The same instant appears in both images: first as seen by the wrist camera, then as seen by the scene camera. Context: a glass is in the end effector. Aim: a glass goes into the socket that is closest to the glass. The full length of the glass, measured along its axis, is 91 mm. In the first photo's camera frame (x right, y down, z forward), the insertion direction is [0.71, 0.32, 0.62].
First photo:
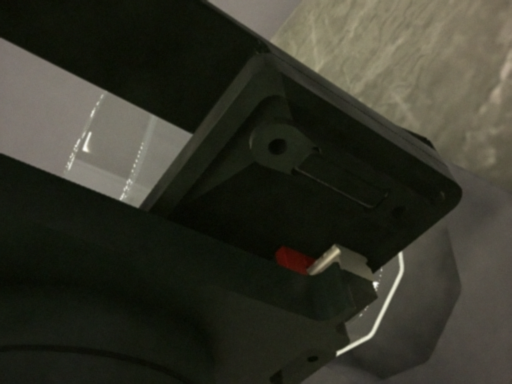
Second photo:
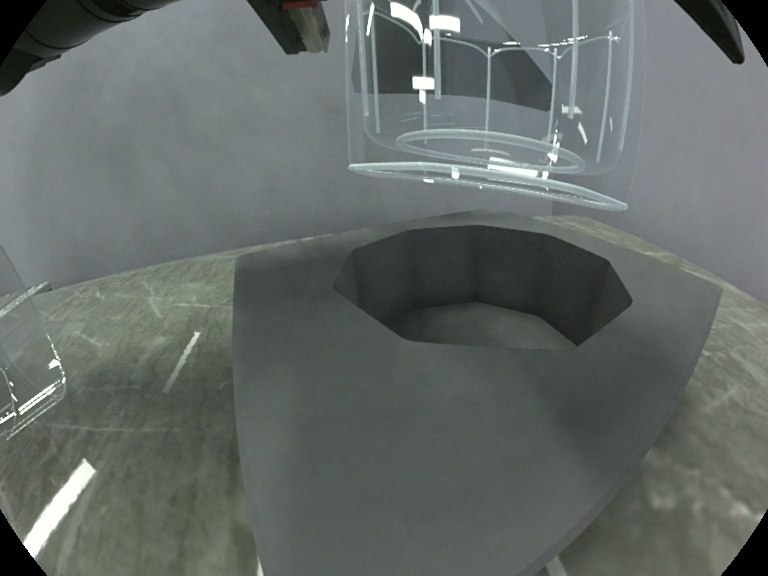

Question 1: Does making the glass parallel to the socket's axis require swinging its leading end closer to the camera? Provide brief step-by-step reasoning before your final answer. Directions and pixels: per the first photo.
Leading end at [334, 269]
50 mm back along its center line: [216, 222]
If it were straight, that would be at [229, 230]
The difference has a component of 17.4 px farther from the camera
At about 1.98 px/mm, that's 17.4 / 1.98 = 8.8 mm
Its tail end leans asin(8.8 / 50) = 10° that way, so its leading end points closer to the camera
Answer: no
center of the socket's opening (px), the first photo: [365, 280]
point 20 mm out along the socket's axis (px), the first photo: [332, 268]
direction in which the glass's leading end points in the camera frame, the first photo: [0.80, 0.36, 0.48]
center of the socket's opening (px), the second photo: [484, 261]
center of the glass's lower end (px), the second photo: [487, 187]
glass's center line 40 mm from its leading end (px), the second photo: [495, 34]
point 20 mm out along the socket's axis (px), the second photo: [486, 179]
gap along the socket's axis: 18.1 mm
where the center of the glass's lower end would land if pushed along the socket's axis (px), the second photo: [485, 260]
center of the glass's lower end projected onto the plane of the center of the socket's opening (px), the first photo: [363, 280]
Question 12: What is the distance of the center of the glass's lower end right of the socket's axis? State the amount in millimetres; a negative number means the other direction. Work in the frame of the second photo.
0.3
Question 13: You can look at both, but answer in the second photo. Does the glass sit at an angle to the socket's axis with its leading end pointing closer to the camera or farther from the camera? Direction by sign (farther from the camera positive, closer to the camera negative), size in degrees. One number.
-8
